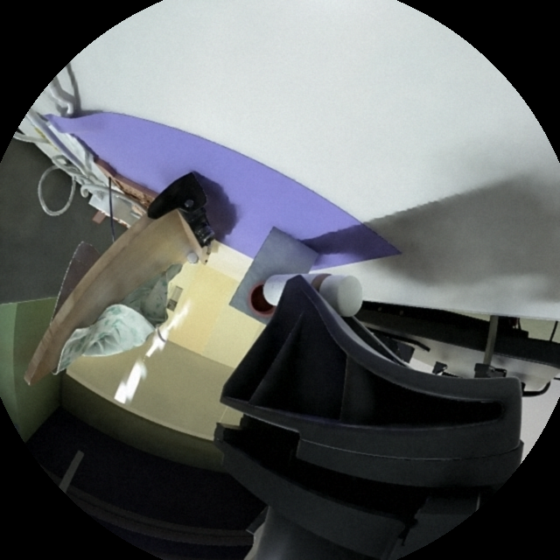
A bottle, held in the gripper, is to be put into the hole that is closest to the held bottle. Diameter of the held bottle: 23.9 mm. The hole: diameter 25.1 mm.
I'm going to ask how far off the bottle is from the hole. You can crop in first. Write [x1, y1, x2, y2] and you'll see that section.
[220, 220, 380, 380]
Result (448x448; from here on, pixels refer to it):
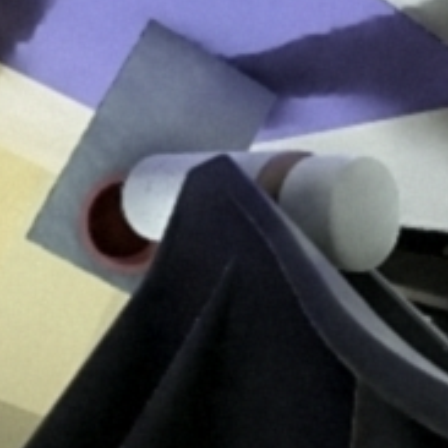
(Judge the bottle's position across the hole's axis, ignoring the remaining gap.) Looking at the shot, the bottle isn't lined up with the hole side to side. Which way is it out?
Right
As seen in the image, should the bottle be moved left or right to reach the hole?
Left
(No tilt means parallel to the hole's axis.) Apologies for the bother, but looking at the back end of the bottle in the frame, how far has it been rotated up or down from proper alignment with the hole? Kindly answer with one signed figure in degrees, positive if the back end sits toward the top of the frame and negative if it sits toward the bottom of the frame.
-3°
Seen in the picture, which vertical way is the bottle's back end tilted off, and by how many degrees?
Down, 3°
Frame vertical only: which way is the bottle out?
Toward the top
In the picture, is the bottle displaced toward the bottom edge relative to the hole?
No
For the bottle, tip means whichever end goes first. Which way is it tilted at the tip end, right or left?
left
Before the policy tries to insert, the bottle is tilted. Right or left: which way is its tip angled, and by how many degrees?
Left, 19 degrees
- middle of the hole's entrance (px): (130, 222)
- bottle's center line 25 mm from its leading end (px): (203, 201)
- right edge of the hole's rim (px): (172, 222)
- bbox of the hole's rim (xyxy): [87, 179, 172, 265]
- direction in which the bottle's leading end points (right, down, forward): [-0.51, 0.00, 0.86]
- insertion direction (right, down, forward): [-0.21, 0.06, 0.98]
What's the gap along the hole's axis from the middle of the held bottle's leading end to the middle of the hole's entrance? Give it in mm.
Can't tell exactly when looking along the axis: roughly 0 to 12 mm. A look from the side would help.
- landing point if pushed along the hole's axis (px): (151, 197)
